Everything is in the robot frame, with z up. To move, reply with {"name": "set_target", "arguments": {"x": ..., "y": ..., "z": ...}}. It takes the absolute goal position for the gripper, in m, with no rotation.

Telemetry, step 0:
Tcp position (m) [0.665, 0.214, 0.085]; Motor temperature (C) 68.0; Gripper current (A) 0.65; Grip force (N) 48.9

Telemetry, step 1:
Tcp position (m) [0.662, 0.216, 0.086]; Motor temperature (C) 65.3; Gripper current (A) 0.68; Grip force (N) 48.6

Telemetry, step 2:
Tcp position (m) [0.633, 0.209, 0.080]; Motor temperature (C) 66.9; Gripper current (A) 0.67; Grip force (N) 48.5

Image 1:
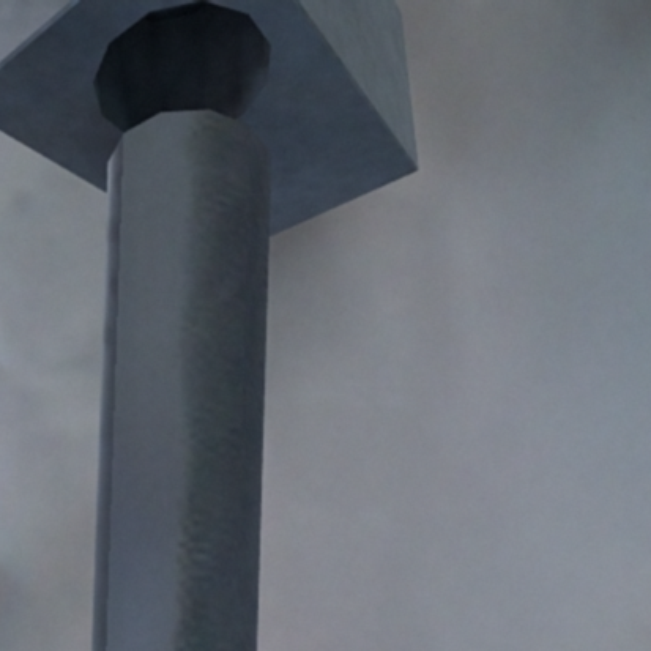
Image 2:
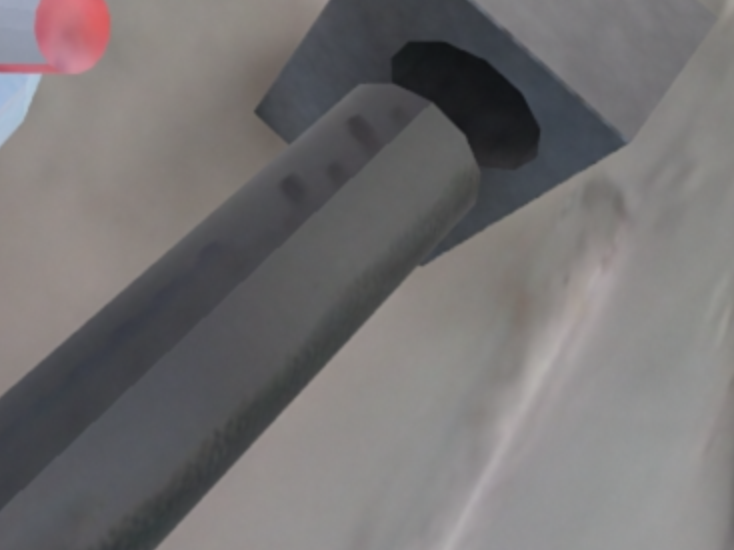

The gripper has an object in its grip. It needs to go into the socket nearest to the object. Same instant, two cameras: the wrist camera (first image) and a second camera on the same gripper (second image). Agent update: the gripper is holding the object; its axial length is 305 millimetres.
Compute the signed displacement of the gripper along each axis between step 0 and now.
[-0.032, -0.005, -0.005]
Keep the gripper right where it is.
{"name": "set_target", "arguments": {"x": 0.633, "y": 0.209, "z": 0.080}}
